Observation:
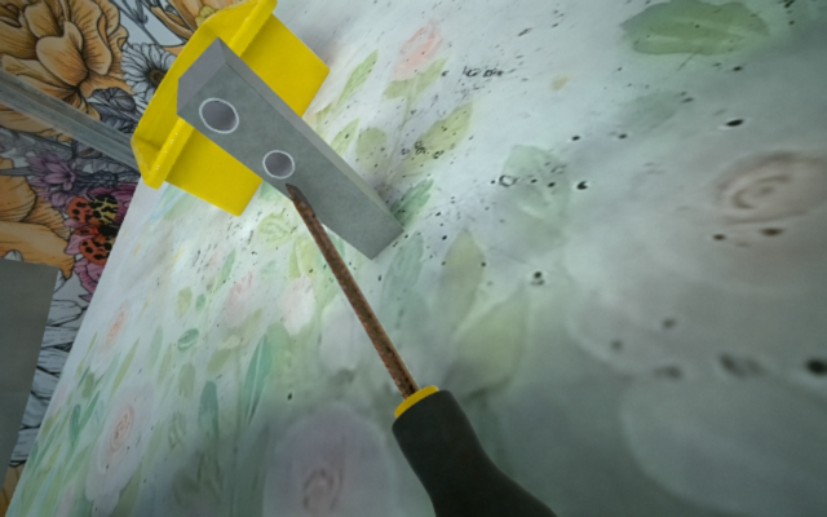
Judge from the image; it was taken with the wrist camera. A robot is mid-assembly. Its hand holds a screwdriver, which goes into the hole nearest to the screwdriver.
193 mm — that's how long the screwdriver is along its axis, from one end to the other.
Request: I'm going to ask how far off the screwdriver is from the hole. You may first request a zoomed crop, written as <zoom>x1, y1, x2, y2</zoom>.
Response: <zoom>200, 140, 330, 270</zoom>
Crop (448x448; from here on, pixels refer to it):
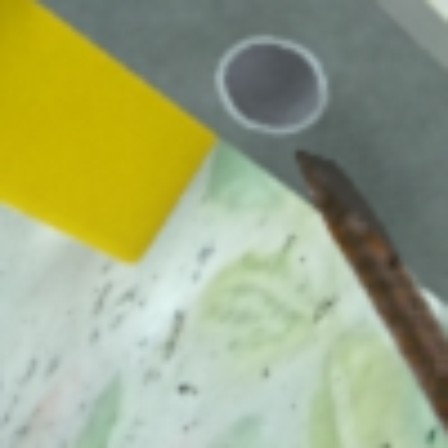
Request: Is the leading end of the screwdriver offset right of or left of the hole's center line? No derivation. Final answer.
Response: right
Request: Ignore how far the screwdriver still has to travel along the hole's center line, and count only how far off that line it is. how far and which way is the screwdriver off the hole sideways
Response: 1 mm right
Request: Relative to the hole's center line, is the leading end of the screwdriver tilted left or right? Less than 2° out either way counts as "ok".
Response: left
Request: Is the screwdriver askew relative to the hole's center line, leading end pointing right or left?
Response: left
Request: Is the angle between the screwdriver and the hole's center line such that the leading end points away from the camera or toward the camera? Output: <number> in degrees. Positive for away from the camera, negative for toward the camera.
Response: -11
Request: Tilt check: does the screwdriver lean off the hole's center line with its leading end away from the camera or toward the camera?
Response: toward
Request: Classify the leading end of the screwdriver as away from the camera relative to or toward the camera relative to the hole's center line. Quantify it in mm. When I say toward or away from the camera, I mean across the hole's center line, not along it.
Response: away, 8 mm
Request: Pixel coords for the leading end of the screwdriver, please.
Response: (315, 158)
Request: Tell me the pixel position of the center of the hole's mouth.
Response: (273, 86)
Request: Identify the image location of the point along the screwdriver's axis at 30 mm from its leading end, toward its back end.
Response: (413, 325)
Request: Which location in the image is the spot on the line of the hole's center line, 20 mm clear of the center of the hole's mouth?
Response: (306, 169)
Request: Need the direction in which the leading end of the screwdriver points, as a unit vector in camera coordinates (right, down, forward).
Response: [-0.51, -0.69, 0.51]
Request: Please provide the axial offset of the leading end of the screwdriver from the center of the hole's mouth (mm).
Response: 4 mm
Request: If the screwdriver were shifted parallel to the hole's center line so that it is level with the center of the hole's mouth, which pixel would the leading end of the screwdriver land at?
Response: (309, 143)
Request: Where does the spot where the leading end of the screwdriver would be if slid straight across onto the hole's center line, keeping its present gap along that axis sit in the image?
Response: (279, 100)
